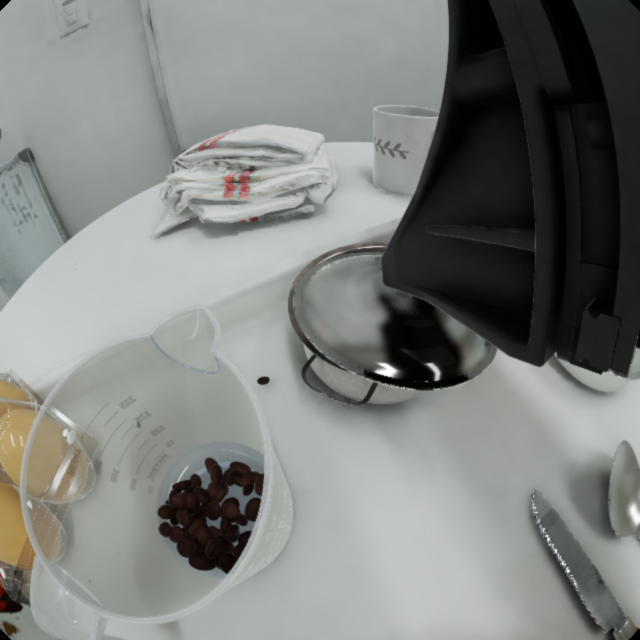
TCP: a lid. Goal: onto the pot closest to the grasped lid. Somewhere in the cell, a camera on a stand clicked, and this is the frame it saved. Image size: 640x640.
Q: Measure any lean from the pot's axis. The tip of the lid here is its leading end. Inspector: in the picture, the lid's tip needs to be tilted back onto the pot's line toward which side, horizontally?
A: Right

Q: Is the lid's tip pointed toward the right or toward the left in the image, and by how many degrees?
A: Toward the left, 5°

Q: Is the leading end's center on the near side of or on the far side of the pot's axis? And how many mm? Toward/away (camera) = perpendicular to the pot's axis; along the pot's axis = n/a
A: 20.3 mm to the near side

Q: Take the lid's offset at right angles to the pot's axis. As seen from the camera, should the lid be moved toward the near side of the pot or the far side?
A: far

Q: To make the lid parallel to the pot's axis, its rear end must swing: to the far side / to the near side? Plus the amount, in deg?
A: 10° to the near side

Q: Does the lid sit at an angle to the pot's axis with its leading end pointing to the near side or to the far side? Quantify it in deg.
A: 10° to the near side
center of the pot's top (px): (383, 295)
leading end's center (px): (400, 304)
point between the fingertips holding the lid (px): (397, 266)
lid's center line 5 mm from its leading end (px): (403, 295)
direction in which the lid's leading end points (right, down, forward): [-0.06, 0.76, 0.65]
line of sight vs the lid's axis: 55°
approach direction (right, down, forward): [0.07, 0.66, 0.74]
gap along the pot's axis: 15.2 mm
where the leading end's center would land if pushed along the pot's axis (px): (396, 327)
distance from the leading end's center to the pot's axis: 22.1 mm
